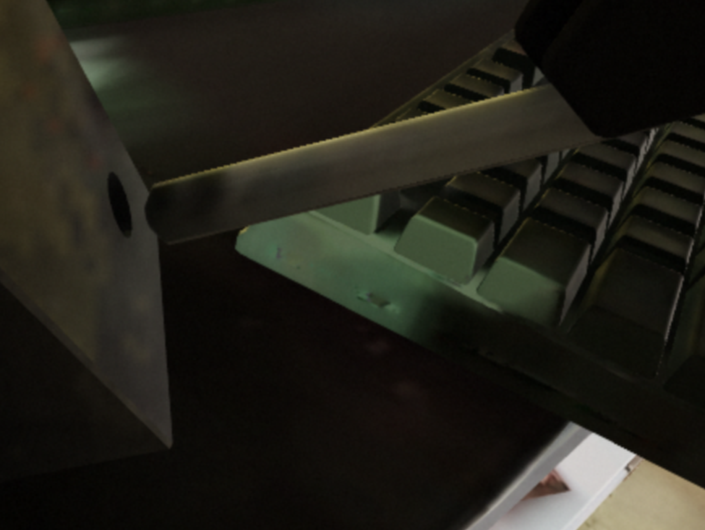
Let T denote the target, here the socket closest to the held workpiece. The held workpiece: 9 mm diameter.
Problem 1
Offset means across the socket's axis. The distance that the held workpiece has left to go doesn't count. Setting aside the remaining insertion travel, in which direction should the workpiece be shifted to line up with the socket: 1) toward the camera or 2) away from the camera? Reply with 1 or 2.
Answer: 1
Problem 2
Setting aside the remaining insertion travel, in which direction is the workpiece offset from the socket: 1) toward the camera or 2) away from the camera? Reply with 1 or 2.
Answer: 2
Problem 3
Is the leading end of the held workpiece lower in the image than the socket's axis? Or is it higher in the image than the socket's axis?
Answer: Lower
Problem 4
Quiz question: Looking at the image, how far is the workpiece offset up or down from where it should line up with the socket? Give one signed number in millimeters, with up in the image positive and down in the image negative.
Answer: -2.8 mm
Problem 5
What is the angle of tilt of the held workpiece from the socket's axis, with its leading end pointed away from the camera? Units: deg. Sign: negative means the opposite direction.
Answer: 0
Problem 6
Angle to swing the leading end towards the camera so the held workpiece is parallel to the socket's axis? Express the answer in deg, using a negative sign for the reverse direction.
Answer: 0
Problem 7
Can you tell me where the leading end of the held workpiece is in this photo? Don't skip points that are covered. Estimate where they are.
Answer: (148, 217)
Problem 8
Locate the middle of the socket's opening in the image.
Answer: (120, 205)
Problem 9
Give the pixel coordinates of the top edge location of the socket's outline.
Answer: (111, 171)
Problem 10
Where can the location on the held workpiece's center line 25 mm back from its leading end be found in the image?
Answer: (315, 176)
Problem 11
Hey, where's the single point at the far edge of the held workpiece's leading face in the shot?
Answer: (154, 215)
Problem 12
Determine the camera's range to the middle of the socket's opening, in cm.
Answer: 9.8 cm
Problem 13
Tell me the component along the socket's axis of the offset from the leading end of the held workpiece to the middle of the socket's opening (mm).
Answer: 3.1
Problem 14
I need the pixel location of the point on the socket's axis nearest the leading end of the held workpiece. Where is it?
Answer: (140, 200)
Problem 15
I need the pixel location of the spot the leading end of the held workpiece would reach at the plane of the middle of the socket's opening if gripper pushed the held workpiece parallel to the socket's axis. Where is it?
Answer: (129, 222)
